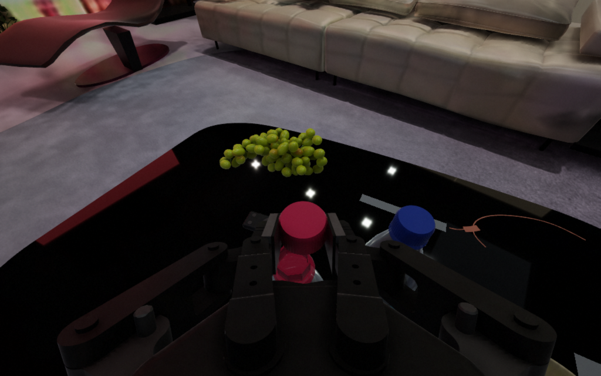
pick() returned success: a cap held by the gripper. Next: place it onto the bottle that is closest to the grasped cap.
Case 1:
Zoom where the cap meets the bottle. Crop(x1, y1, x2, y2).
crop(230, 190, 330, 290)
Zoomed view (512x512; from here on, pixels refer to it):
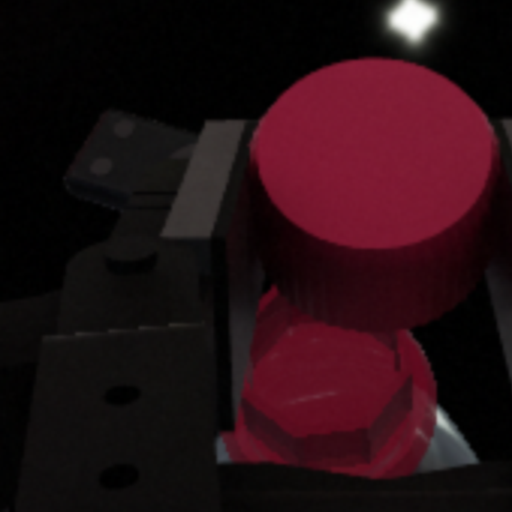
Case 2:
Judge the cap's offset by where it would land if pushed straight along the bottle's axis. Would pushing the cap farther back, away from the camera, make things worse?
Yes
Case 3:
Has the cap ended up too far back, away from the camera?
Yes
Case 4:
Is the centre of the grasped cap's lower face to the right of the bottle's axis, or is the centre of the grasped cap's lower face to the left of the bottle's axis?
right
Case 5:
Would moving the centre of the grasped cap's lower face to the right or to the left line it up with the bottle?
left
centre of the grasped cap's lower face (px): (374, 222)
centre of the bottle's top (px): (322, 349)
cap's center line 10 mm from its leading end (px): (374, 177)
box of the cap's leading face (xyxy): [253, 125, 496, 333]
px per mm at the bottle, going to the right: 7.4
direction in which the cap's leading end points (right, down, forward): [0.01, 0.69, 0.73]
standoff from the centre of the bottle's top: 22.7 mm
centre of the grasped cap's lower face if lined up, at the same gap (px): (313, 265)
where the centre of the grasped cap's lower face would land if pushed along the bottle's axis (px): (377, 308)
